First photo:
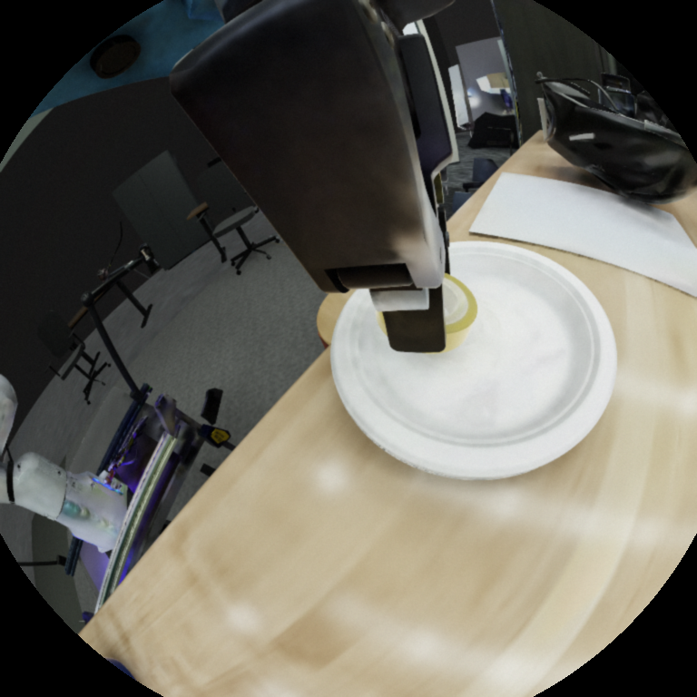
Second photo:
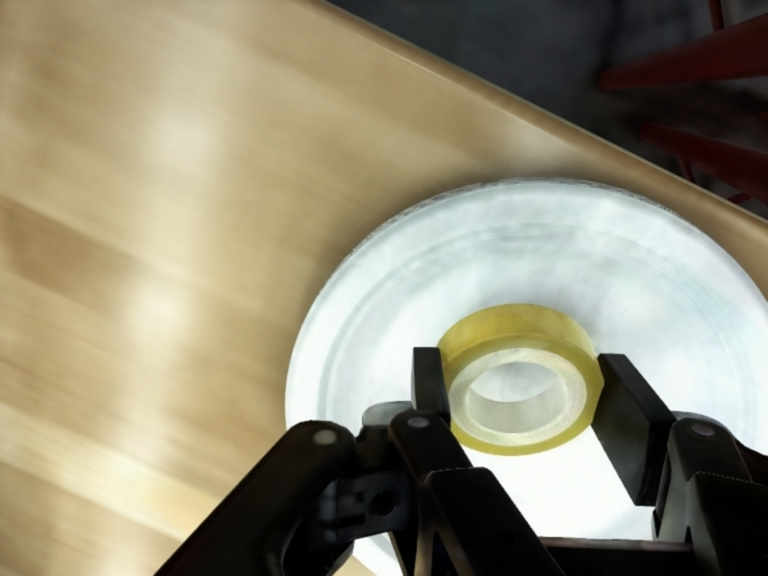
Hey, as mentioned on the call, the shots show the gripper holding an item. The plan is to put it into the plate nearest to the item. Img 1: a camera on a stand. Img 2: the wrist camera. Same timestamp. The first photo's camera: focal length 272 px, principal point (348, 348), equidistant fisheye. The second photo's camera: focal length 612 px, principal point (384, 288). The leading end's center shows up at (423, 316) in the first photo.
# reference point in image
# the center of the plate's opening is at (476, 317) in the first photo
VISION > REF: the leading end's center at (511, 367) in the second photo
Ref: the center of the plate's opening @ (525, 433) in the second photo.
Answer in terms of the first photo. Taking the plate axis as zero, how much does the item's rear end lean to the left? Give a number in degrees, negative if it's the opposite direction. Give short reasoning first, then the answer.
Leading end at (423, 316)
10 mm back along its center line: (427, 300)
If it were straight, that would be at (420, 300)
The difference has a component of 6.5 px to the right
At about 2.19 px/mm, that's 6.5 / 2.19 = 3.0 mm
Its rear end leans asin(3.0 / 10) = 17° that way, so its leading end points to the left
So: -17
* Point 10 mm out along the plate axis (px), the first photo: (477, 302)
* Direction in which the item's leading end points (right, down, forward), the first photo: [0.01, 0.63, 0.77]
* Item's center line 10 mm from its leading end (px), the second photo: (515, 392)
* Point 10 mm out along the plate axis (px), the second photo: (530, 451)
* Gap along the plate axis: 8.3 mm
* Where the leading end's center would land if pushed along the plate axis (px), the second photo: (508, 355)
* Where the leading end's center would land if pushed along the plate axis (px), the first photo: (425, 327)
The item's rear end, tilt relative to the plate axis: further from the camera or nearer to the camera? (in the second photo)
Further
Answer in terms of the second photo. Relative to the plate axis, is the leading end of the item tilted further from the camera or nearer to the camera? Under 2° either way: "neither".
Nearer
